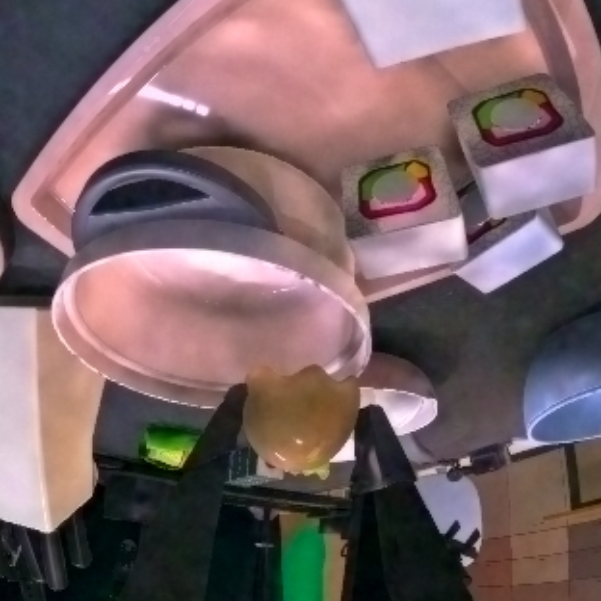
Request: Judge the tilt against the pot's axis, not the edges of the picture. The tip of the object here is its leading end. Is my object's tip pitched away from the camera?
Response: No.
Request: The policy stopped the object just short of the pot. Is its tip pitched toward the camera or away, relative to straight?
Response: Its tip is pitched toward the camera.
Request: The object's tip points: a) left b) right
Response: b
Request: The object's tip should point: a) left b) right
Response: a
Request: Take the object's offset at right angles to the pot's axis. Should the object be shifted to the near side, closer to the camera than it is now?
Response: No
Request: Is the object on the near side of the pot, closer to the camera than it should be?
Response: Yes
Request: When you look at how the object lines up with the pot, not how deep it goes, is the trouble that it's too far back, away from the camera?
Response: No
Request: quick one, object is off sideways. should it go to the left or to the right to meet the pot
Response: to the left
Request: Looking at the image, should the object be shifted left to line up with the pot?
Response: Yes
